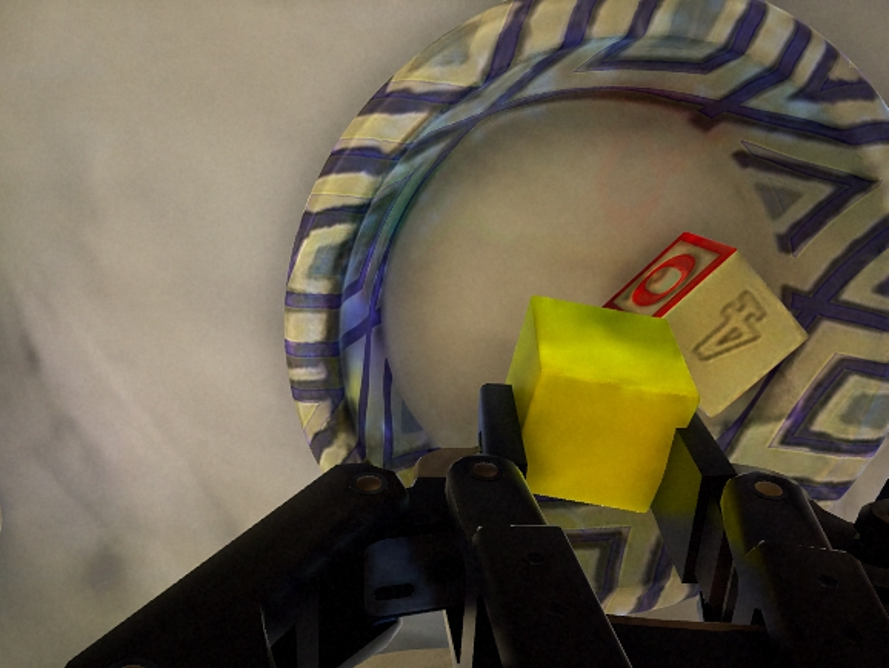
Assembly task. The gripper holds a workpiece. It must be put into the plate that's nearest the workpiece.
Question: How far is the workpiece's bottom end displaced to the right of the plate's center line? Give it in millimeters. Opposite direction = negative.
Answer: -9.8
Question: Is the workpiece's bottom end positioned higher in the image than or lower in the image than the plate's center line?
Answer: lower
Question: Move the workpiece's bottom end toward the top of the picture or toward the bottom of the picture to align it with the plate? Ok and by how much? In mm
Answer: up, 3.3 mm
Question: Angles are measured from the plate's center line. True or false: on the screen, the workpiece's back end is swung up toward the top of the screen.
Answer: False
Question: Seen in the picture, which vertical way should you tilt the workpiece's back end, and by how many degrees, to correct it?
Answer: Up, 16°
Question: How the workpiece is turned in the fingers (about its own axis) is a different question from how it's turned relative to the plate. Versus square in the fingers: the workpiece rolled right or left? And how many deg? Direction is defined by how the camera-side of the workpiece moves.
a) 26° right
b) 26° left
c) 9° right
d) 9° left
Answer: c
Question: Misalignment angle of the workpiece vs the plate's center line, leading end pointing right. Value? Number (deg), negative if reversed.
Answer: 7
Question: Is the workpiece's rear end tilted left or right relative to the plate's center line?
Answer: left
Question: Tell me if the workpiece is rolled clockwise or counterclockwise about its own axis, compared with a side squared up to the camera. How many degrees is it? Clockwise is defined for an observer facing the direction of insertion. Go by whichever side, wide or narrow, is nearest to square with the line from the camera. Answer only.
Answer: clockwise, 26°
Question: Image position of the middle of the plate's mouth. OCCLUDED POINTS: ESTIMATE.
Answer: [615, 340]
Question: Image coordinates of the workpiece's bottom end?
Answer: [579, 362]
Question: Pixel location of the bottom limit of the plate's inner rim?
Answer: [594, 582]
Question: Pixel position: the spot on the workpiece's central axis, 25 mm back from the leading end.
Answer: [594, 432]
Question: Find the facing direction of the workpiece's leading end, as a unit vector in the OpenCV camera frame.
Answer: [0.08, -0.55, 0.83]
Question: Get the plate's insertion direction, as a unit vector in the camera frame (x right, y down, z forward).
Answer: [-0.05, -0.31, 0.95]
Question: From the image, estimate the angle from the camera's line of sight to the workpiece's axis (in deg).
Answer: 34°
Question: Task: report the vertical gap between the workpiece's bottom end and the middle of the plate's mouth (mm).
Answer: 5.9 mm
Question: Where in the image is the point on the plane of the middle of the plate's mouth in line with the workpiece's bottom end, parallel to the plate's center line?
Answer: [572, 355]
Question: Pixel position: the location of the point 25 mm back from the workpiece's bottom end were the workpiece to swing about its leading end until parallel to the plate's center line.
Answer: [615, 401]
